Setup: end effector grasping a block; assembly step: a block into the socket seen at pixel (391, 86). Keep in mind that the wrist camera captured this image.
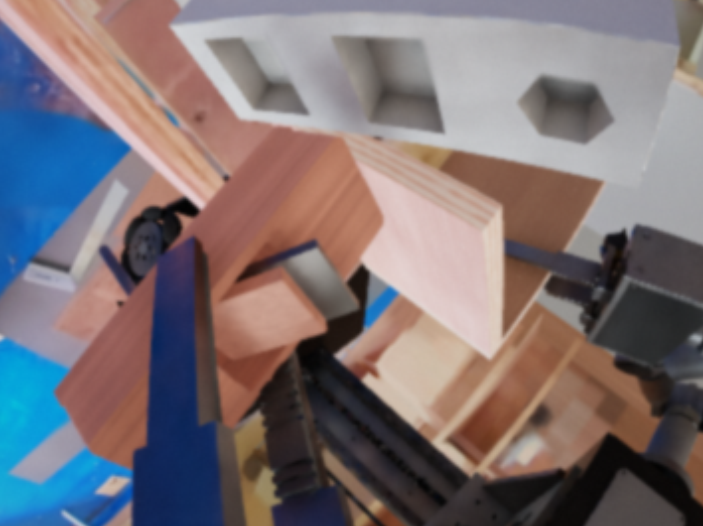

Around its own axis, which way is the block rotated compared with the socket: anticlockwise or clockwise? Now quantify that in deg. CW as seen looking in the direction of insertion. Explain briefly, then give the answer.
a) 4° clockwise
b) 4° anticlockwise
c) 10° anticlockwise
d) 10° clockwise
Across its leading end, its midline runs from [305, 127] to [354, 211]
Matched to the socket, that would run from [313, 129] to [346, 209]
So it's rolled about 10° anticlockwise
Final answer: c

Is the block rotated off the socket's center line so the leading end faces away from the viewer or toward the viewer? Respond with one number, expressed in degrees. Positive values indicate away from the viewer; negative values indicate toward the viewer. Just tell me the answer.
1

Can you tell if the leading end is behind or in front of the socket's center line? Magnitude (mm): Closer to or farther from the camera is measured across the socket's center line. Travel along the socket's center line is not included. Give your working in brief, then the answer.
Leading end at [332, 172], socket at [391, 86]
Gap along the axis ≈ 25.8 mm
Pushed straight in, it lands at [360, 114]
Its miss has a component of 38.3 px away from the viewer
Scale that way ≈ 1.74 px/mm
Offset = 38.3 / 1.74 = 22.0 mm
Final answer: 22.0 mm behind

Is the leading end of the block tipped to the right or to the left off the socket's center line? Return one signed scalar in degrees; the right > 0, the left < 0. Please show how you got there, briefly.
Leading end at [332, 172]
50 mm back along its center line: [237, 293]
If it were straight, that would be at [263, 310]
The difference has a component of 30.5 px to the left
At about 3.36 px/mm, that's 30.5 / 3.36 = 9.1 mm
Its back end leans asin(9.1 / 50) = 10° that way, so its leading end points to the right
Final answer: 10

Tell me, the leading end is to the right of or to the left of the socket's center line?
Left

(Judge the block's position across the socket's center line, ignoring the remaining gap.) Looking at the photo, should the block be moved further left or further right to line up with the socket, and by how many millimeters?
Further right, 5.3 mm

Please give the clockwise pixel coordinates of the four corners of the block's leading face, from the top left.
[275, 123], [340, 131], [385, 221], [326, 203]

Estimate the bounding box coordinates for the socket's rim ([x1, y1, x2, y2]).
[329, 35, 445, 134]

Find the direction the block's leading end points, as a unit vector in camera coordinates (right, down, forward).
[0.60, -0.75, 0.27]

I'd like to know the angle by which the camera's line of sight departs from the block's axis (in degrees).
64

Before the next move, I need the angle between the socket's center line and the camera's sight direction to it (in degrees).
51

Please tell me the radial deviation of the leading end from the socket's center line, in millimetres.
22.6
